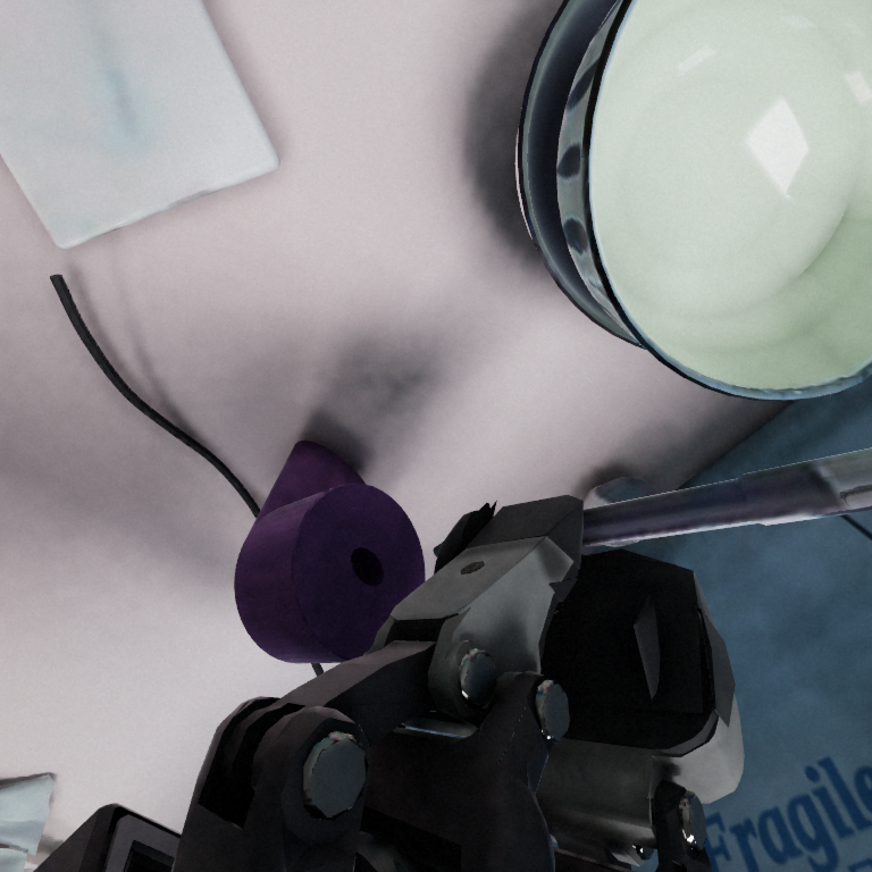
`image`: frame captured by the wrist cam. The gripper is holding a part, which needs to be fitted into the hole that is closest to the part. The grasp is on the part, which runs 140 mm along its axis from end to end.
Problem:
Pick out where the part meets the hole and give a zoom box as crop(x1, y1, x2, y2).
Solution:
crop(340, 510, 500, 670)
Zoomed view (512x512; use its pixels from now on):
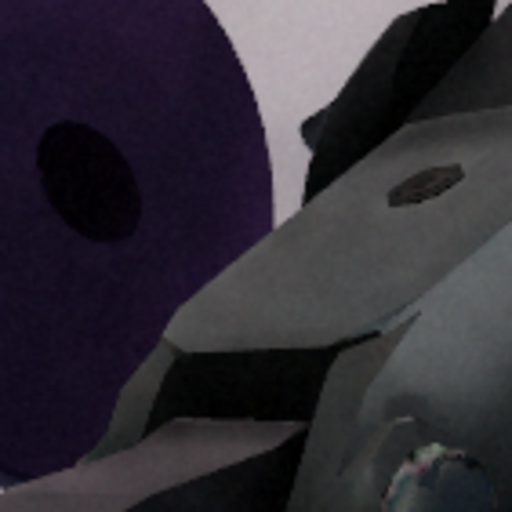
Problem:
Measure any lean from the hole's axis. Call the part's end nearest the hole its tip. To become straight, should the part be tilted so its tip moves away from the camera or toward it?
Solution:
It should be tilted so its tip moves toward the camera.
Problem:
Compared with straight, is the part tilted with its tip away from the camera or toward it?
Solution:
It's tilted with its tip away from the camera.
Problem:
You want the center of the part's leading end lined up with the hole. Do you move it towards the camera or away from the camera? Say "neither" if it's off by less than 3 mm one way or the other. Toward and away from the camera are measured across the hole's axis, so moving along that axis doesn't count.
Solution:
towards
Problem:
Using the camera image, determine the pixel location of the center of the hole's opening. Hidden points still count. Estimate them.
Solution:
[90, 182]
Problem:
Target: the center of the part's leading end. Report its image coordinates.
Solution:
[315, 139]
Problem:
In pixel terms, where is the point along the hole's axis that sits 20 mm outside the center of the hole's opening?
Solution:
[235, 153]
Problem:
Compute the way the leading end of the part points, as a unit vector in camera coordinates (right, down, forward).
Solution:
[-0.70, 0.28, 0.66]
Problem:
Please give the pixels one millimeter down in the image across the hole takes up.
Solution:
10.4
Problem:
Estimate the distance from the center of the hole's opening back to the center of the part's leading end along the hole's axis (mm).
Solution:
22.0 mm
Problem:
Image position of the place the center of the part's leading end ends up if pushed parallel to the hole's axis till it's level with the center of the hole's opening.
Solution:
[156, 171]
